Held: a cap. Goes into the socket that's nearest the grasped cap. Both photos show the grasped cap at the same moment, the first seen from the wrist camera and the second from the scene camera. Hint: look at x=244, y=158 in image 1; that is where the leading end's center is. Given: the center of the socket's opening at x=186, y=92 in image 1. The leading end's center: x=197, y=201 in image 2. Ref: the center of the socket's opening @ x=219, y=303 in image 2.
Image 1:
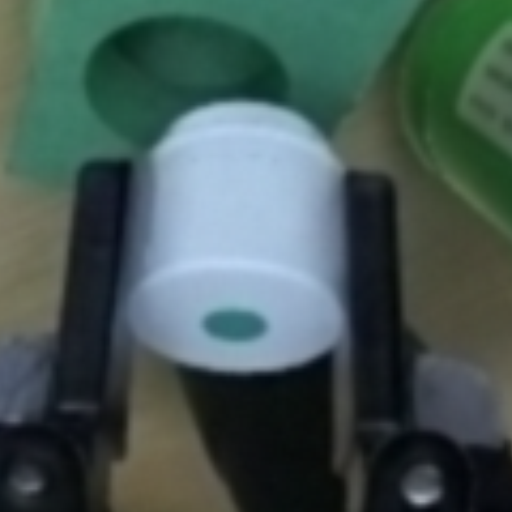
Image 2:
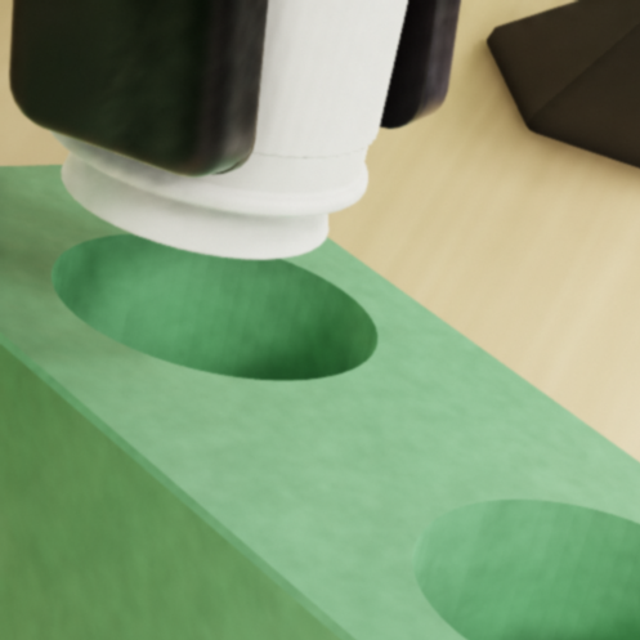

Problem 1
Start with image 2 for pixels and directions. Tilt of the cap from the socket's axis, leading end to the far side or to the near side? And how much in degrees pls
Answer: Far side, 0.2°

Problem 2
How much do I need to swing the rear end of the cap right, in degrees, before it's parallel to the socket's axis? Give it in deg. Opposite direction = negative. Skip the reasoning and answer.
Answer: -0.2

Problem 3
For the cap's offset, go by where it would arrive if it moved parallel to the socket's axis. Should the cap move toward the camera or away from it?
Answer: away

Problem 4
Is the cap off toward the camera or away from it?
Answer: toward

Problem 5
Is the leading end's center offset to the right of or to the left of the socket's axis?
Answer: Left

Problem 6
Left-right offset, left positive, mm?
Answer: 4.1 mm
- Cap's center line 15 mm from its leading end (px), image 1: x=240, y=240
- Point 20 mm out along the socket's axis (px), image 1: x=174, y=190
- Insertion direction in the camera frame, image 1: [0.05, -0.67, 0.74]
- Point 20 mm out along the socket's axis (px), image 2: x=257, y=128
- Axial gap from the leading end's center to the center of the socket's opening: 14.4 mm
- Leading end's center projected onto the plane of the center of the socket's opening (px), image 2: x=170, y=330
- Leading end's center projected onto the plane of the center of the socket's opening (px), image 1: x=248, y=89
